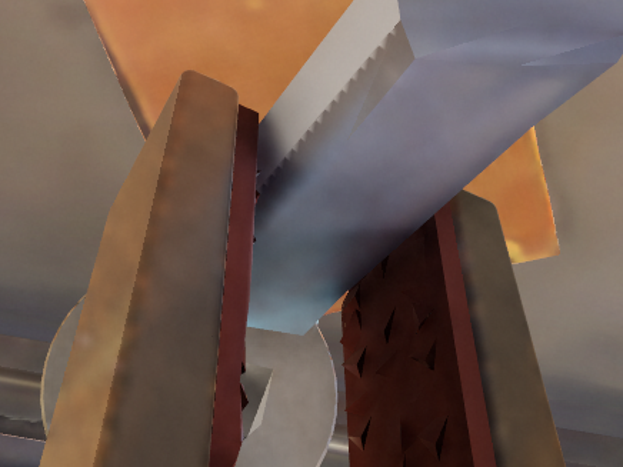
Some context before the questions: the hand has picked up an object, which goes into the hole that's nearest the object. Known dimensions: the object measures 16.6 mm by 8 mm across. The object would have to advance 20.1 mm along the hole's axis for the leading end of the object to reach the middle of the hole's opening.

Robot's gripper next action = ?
Swing the object's rear end 17° to the left and 8° toward the viewer, pivoting on its leading end. Twist it 15° clockwise, as seen from its rear end. Move the object 2.6 mm to the left and 4.0 mm toward the viewer. Then guide it straight in.

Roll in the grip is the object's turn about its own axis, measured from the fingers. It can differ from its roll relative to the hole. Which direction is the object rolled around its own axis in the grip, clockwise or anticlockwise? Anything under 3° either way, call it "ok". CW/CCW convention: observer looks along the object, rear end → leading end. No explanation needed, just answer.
anticlockwise

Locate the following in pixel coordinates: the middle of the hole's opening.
(191, 387)

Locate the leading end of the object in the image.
(234, 298)

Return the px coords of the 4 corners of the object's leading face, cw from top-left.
(158, 253), (302, 275), (308, 342), (160, 324)

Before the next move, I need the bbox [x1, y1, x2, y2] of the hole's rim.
[107, 334, 273, 443]

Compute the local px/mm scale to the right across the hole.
8.4

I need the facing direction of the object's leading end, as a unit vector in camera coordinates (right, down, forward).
[-0.43, 0.46, 0.77]

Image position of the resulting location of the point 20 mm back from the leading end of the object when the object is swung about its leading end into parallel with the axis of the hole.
(255, 215)

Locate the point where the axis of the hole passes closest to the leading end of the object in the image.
(202, 329)
